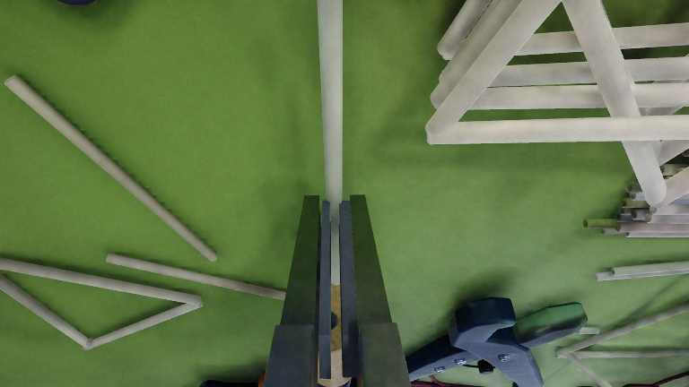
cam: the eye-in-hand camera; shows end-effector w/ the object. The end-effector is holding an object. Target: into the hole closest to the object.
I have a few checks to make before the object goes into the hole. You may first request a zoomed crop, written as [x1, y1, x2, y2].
[280, 240, 410, 370]
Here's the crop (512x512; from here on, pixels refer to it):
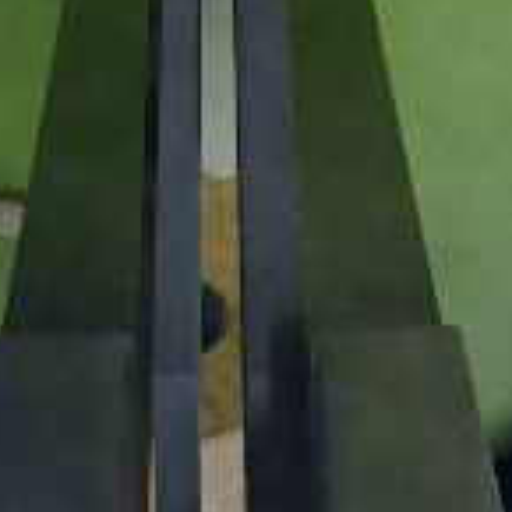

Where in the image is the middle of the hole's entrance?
[189, 318]

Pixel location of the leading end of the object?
[221, 160]

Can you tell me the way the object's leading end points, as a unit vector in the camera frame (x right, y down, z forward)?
[-0.01, 0.65, 0.76]

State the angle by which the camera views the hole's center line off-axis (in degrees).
24°

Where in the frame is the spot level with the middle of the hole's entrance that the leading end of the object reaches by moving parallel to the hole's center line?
[227, 251]

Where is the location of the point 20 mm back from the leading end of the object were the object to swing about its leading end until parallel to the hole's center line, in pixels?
[213, 37]

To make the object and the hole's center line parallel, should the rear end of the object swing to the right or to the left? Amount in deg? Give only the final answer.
Left, 1°

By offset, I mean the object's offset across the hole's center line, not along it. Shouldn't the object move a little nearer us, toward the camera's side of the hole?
Yes

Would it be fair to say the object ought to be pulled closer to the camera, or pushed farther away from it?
pulled

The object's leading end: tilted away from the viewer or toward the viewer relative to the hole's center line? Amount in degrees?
Away, 1°
